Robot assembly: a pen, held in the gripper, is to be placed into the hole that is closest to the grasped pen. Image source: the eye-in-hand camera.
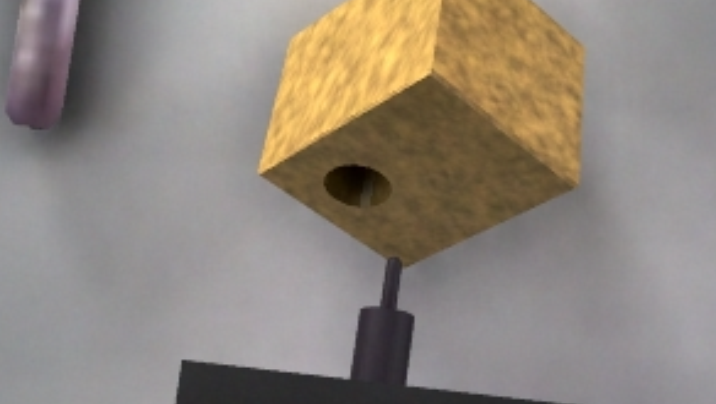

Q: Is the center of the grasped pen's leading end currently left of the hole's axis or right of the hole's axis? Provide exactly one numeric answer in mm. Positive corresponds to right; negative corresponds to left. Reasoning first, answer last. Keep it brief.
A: Leading end at (395, 256), hole at (357, 186)
Gap along the axis ≈ 10.7 mm
Pushed straight in, it lands at (404, 195)
Its miss has a component of 47.7 px right
Scale that way ≈ 6.95 px/mm
Offset = 47.7 / 6.95 = 6.9 mm
So: +6.9

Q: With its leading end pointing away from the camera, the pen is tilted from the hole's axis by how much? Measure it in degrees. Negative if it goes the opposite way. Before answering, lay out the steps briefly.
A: If it were straight, the pen would be seen about 56° from end-on
It's seen about 74° from end-on
Its tail end leans 74 - 56 = 18° away from the camera, so its leading end points toward the camera
So: -18

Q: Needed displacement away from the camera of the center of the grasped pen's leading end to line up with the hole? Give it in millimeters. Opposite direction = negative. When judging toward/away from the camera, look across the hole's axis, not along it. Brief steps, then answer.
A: Leading end at (395, 256), hole at (357, 186)
Gap along the axis ≈ 10.7 mm
Pushed straight in, it lands at (404, 195)
Its miss has a component of 1.5 px away from the camera
Scale that way ≈ 4.2 px/mm
Offset = 1.5 / 4.2 = 0.4 mm
So: -0.4
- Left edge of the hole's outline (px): (323, 180)
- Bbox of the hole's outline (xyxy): [324, 164, 391, 207]
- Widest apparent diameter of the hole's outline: 68 px
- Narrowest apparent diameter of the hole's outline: 41 px
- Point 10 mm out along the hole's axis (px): (347, 242)
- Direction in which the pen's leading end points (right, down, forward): [0.13, -0.93, 0.35]
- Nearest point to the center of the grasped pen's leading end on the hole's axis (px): (346, 247)
